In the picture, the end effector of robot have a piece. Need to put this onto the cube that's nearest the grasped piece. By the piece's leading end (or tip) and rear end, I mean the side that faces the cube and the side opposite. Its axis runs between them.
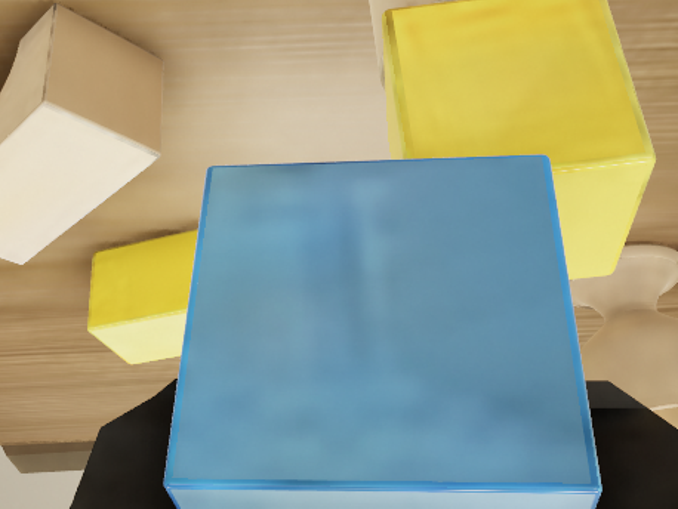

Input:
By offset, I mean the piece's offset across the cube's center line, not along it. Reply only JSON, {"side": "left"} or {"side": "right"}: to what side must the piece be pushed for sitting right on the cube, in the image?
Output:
{"side": "right"}
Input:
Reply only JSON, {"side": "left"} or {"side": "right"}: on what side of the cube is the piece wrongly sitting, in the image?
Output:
{"side": "left"}
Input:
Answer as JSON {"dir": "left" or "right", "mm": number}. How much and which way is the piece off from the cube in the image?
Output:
{"dir": "left", "mm": 17.8}
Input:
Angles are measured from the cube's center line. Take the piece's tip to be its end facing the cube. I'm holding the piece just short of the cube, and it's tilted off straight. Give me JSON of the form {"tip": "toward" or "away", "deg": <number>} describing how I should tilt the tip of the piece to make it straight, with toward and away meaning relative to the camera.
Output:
{"tip": "toward", "deg": 7.8}
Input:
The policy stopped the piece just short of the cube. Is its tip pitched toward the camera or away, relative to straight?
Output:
Its tip is pitched away from the camera.
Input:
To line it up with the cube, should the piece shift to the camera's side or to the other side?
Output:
the other side
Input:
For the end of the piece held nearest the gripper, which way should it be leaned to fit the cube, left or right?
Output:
right
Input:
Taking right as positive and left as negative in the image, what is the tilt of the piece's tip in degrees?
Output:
5.1°
